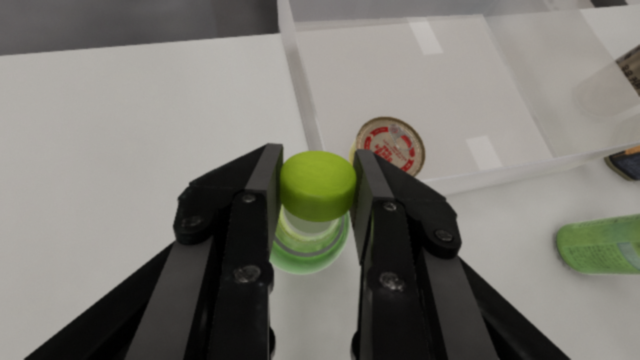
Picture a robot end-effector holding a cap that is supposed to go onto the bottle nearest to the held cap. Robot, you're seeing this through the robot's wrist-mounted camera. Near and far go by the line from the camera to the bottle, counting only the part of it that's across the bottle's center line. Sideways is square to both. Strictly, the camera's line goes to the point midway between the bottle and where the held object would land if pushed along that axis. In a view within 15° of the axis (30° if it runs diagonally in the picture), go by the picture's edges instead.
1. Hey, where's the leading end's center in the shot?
(316, 193)

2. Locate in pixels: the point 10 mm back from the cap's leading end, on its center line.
(318, 175)

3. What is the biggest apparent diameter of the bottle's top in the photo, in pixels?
57 px

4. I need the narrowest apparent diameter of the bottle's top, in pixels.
55 px

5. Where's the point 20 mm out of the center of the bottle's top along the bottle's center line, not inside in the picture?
(318, 192)

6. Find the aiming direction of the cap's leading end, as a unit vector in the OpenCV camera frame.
[-0.07, 0.76, 0.64]

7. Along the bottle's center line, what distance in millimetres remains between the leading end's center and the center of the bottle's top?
Unclear when looking along the axis: probably 8 to 21 mm. A side view would settle it.

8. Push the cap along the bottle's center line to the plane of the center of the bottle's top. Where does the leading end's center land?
(313, 200)

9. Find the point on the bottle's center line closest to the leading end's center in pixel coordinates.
(315, 198)

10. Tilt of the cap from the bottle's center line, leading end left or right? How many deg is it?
Right, 14°

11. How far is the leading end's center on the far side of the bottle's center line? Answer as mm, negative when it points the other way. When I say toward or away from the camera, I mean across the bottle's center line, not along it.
2

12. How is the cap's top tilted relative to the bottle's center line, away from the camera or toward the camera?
Away

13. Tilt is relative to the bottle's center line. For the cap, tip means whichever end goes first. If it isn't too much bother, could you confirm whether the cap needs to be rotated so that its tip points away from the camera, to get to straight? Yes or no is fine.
Yes

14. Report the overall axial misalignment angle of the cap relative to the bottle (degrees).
31°
